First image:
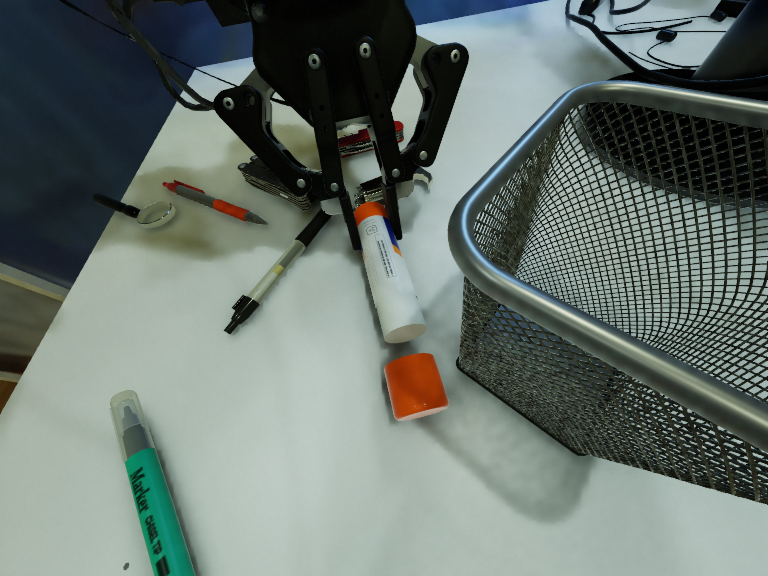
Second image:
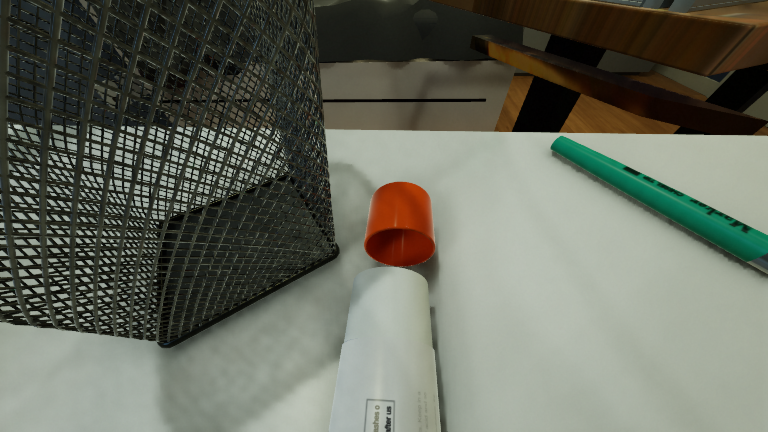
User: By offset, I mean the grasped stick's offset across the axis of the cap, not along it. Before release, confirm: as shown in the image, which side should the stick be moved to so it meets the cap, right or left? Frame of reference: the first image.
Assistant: Left
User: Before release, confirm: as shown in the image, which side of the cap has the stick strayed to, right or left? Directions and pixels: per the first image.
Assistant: Right
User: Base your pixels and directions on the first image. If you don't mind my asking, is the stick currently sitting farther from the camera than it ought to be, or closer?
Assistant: closer
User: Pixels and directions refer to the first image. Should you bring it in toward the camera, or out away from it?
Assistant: Out away from it
